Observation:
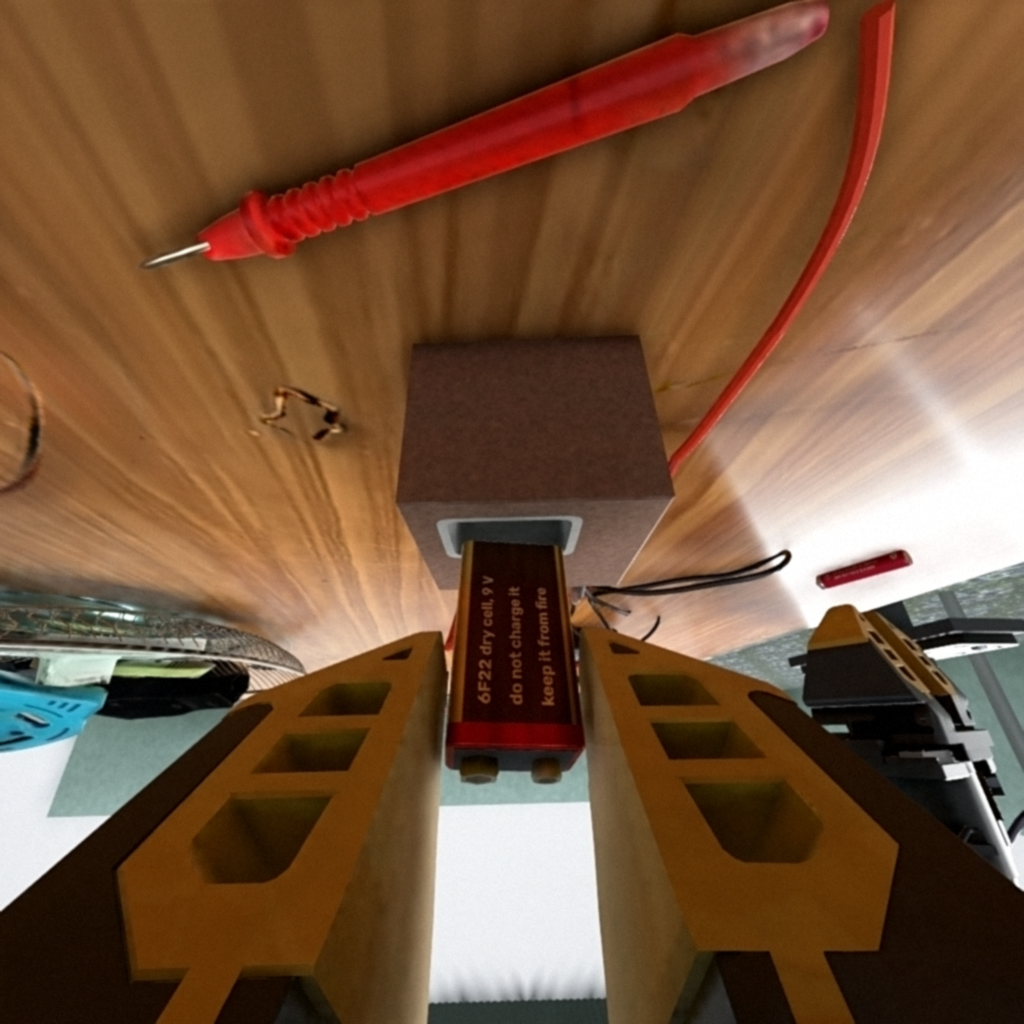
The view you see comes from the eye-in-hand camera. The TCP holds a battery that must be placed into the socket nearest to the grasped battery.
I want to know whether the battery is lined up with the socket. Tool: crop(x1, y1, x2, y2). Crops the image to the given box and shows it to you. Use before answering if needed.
crop(350, 360, 790, 800)
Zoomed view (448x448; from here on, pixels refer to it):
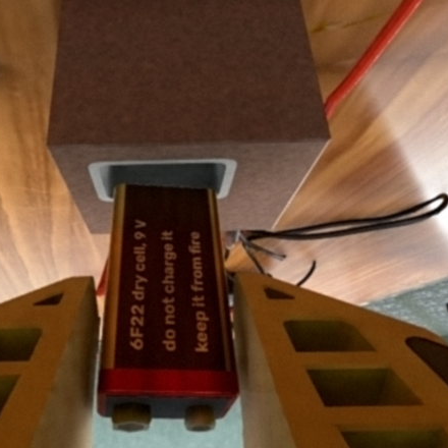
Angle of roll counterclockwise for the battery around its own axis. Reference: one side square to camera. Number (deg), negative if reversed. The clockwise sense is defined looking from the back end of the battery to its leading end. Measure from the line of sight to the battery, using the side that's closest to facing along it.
-6.1
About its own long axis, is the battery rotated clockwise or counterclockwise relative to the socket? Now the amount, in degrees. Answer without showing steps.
6.5° clockwise
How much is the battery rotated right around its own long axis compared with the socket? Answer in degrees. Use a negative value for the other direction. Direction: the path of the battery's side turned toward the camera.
+6.5
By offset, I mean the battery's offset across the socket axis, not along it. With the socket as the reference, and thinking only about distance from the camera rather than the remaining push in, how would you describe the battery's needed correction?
Closer to the camera
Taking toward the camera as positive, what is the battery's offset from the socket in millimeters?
-6 mm
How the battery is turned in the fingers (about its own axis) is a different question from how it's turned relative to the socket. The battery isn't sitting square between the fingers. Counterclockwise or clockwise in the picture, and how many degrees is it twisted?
Clockwise, 6.7°
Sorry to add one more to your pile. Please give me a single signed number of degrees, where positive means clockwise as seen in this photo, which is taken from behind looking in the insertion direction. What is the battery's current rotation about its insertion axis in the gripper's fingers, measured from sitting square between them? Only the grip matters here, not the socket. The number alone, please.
6.7
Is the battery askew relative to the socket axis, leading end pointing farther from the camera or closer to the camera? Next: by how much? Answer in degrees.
16.8° farther
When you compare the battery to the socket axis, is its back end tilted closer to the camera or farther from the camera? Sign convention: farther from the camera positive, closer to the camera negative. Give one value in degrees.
-16.8
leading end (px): x=163, y=204
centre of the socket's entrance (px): x=163, y=182
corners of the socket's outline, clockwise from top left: x=97, y=165, x=227, y=161, x=218, y=196, x=107, y=199
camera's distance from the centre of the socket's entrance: 10.8 cm
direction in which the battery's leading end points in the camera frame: [-0.01, -0.72, 0.70]
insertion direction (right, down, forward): [-0.03, -0.89, 0.46]
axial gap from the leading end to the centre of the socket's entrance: 0.3 cm
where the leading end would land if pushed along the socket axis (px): x=163, y=192
